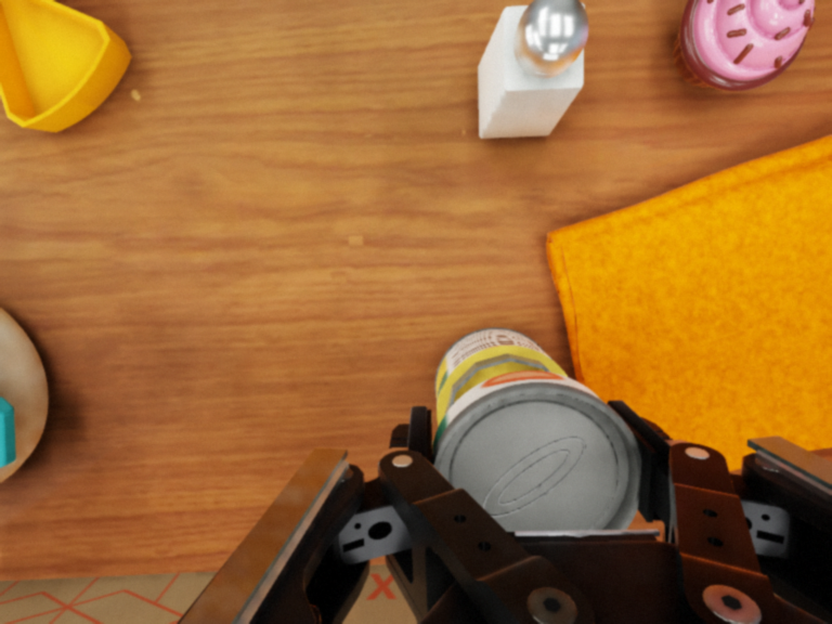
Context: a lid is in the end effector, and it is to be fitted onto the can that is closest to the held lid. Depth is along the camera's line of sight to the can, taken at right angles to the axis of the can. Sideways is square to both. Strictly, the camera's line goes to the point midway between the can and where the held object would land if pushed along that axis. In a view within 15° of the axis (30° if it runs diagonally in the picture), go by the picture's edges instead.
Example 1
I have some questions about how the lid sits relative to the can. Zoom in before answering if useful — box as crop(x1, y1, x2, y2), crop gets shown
crop(380, 254, 750, 624)
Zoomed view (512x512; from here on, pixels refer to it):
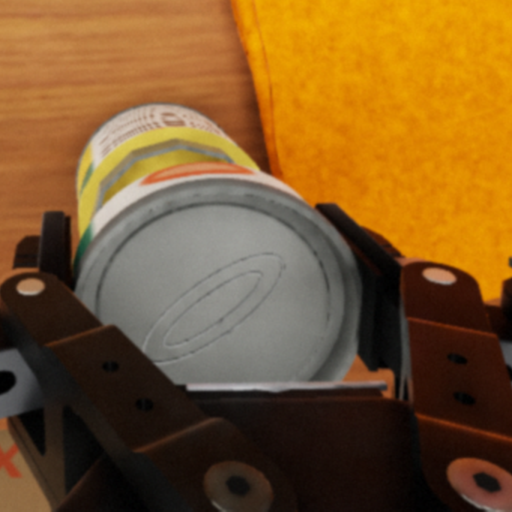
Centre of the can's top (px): [180, 232]
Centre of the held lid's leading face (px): [202, 286]
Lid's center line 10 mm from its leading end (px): [212, 310]
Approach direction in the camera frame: [0.03, -0.14, 0.99]
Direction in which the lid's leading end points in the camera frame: [0.03, -0.22, 0.97]
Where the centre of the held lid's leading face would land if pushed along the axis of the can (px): [172, 218]
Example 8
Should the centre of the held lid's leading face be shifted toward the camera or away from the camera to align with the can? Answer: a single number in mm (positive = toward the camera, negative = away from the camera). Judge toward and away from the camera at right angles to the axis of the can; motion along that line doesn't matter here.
-5.1
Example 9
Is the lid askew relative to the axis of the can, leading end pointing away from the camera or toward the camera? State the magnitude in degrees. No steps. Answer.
Toward, 4.4 degrees
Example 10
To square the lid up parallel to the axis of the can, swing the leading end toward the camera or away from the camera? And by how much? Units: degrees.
Away, 4.4 degrees
